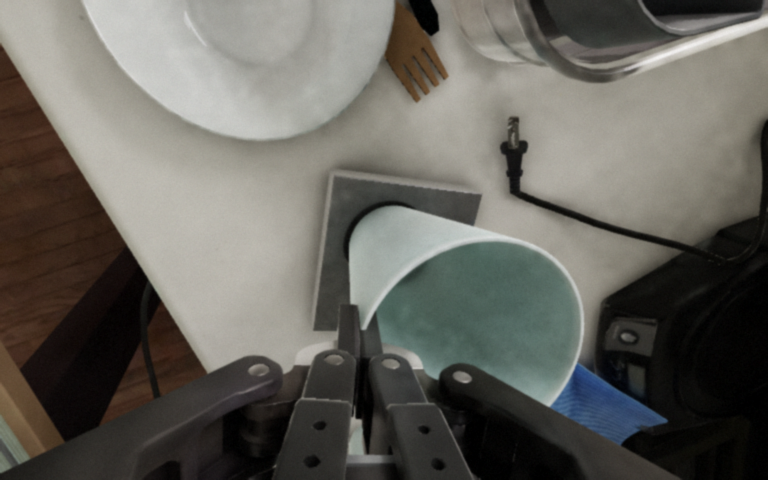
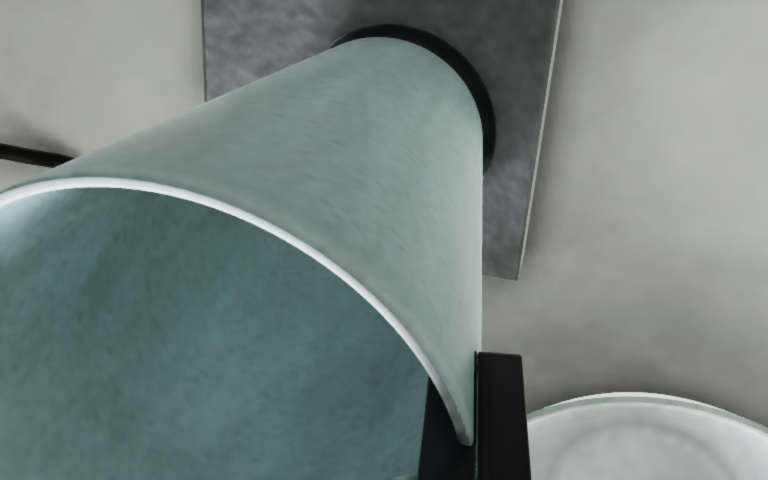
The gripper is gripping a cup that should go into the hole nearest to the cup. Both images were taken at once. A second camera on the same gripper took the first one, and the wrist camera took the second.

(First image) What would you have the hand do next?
Swing the cup's back end 5 degrees toward the bottom of the picture, pivoting on its leading end. Move the cup 0.9 mm to the left. Then guide it straight in.
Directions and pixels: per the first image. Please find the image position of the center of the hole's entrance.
[387, 244]
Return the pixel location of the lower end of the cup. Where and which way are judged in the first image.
[390, 246]
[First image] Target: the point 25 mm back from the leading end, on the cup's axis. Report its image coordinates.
[400, 259]
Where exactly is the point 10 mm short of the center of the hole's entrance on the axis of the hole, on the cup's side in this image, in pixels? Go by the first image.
[391, 249]
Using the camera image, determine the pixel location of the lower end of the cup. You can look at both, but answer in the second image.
[385, 132]
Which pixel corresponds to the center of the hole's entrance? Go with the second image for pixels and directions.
[392, 130]
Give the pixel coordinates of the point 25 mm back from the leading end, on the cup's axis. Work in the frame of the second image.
[363, 167]
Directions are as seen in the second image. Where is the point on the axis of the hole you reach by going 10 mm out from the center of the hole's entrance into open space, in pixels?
[383, 140]
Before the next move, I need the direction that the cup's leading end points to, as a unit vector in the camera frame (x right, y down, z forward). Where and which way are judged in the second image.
[0.24, -0.48, 0.85]
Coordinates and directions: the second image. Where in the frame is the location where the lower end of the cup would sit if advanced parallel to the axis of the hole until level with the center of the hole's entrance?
[389, 129]
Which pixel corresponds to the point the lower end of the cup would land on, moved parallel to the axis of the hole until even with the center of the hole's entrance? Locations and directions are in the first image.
[389, 244]
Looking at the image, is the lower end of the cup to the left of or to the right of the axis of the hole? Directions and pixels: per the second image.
Left
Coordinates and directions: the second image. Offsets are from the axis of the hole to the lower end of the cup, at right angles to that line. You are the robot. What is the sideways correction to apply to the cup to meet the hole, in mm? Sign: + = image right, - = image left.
+0.9 mm
